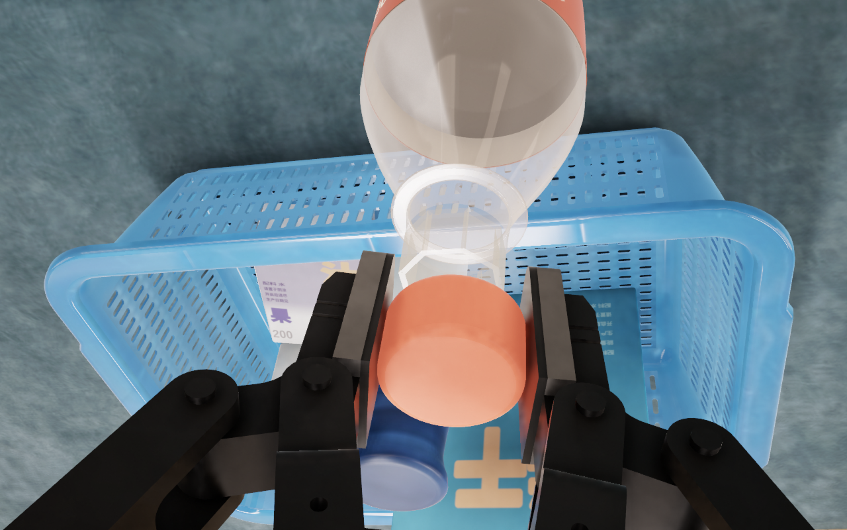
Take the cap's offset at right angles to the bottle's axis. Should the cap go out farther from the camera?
Yes

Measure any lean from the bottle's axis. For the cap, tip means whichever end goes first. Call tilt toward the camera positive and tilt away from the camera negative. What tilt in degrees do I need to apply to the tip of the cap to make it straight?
+7°

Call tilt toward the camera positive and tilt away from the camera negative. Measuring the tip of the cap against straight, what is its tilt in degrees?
-7°

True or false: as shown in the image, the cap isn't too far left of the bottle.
True
